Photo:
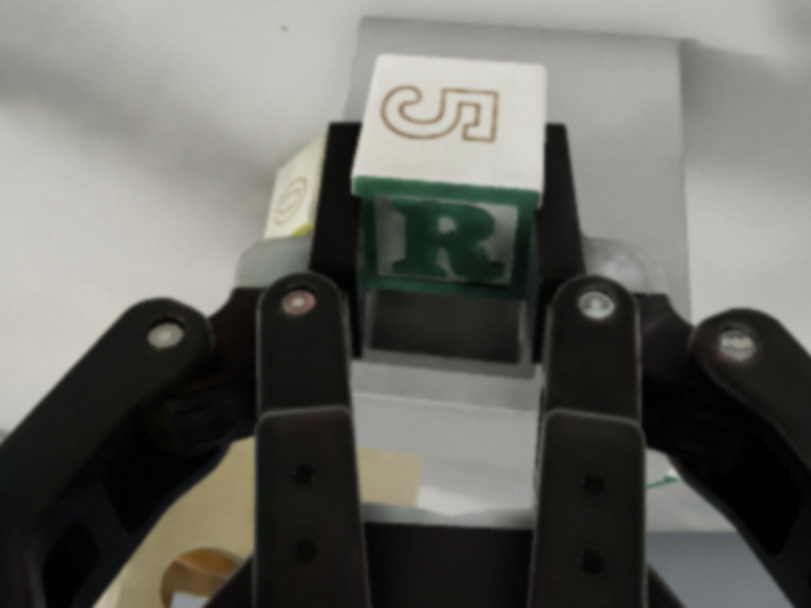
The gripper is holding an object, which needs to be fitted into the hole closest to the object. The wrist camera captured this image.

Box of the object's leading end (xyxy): [358, 166, 533, 304]
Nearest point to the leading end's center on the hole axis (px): [449, 240]
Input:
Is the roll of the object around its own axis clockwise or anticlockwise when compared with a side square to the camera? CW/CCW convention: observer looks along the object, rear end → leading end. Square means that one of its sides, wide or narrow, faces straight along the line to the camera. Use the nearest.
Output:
Clockwise
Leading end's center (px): [450, 231]
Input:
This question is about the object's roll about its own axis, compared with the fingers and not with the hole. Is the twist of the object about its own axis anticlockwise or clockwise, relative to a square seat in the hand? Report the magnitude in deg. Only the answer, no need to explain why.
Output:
Clockwise, 5 degrees
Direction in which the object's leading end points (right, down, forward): [0.03, 0.71, 0.70]
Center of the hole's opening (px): [448, 284]
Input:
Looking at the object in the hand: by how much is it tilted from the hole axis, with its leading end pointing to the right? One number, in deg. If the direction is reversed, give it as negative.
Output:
0
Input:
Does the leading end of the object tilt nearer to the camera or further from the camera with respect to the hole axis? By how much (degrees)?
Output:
Nearer, 12 degrees
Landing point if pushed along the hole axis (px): [449, 275]
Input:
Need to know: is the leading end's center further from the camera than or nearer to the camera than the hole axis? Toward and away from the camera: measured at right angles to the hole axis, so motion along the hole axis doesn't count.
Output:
Further
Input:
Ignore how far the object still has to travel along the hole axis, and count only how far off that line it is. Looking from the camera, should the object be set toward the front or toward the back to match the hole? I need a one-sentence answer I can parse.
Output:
It should be set toward the front.
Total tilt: 12 degrees
